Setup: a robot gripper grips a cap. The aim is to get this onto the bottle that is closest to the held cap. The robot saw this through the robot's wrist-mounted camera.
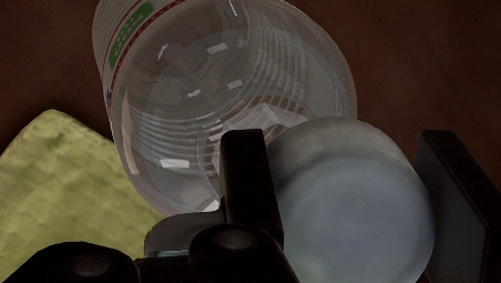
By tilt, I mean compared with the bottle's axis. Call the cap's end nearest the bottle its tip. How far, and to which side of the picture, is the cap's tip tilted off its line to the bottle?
6° to the right
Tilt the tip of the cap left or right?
Left
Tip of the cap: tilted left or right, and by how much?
Right by 6°
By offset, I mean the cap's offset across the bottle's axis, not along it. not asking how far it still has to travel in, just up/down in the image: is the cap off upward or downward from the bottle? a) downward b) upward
b
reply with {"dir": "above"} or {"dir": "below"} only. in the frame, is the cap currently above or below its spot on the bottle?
{"dir": "above"}
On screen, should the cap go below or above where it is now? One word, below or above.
below
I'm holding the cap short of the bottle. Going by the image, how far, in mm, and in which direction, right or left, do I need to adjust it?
0.8 mm, left
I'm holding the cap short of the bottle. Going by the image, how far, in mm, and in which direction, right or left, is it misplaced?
0.8 mm, right
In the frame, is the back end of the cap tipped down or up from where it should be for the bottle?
down
